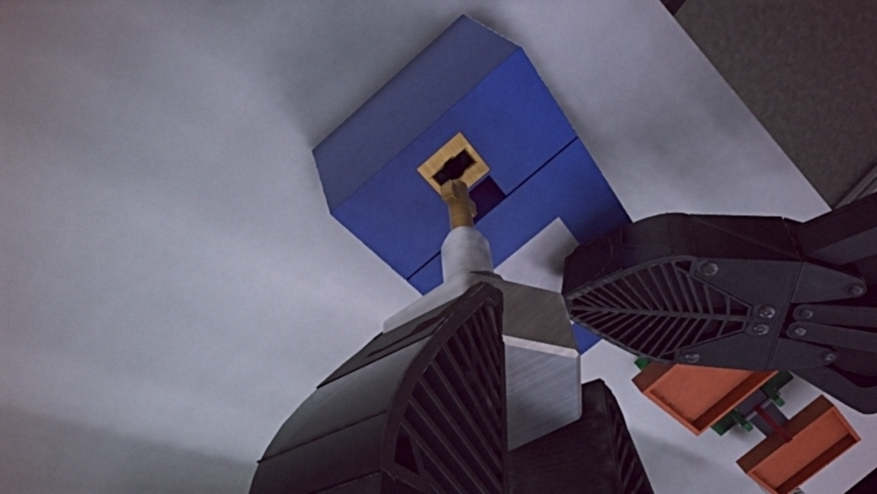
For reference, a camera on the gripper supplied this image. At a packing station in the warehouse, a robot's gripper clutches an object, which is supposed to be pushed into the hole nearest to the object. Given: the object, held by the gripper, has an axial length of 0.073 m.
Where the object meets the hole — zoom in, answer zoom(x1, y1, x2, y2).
zoom(330, 70, 540, 280)
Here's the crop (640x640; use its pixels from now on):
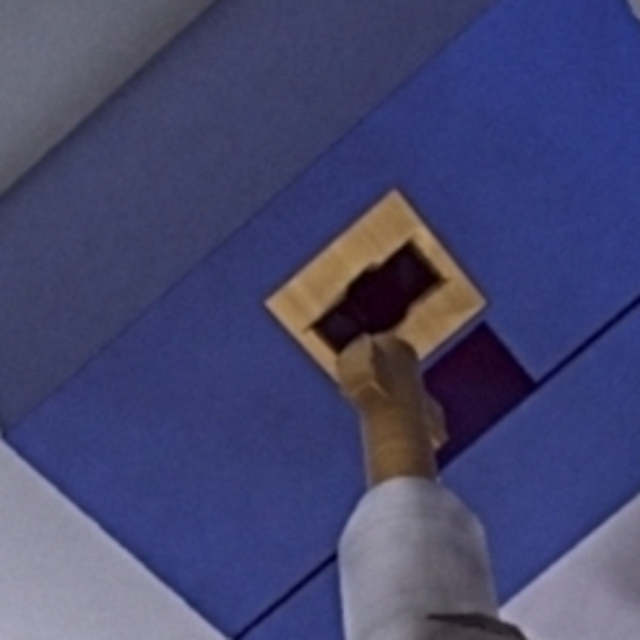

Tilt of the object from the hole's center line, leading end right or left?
right

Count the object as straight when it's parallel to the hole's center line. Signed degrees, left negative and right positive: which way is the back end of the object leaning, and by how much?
-14°

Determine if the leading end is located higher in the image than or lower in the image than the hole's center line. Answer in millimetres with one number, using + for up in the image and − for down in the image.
4.5

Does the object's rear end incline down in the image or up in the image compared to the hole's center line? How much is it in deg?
8° down

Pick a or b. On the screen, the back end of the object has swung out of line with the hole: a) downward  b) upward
a
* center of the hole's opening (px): (378, 303)
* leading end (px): (384, 344)
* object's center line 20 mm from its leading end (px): (402, 479)
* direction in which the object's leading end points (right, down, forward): [-0.05, -0.65, 0.76]
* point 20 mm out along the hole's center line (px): (444, 389)
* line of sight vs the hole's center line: 31°
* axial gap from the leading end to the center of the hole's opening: 18.0 mm
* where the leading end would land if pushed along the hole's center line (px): (329, 269)
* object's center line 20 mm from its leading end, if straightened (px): (458, 446)
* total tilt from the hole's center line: 16°
